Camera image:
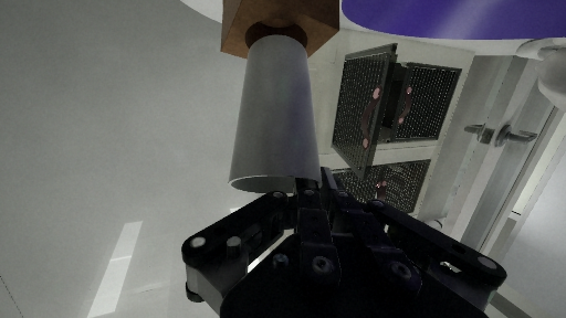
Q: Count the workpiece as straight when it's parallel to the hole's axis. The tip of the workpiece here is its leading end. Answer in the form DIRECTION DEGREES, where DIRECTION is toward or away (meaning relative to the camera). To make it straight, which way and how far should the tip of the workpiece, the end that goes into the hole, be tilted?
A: toward 12
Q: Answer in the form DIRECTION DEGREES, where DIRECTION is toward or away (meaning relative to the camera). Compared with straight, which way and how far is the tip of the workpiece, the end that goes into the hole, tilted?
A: away 12
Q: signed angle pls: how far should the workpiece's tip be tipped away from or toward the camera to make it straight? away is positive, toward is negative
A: -12°
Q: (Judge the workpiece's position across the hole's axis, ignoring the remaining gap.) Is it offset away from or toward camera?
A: Toward
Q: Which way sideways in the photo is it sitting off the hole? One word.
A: right
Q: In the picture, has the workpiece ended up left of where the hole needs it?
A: No
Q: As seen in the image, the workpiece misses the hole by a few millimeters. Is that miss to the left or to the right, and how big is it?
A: To the right, 1.6 mm
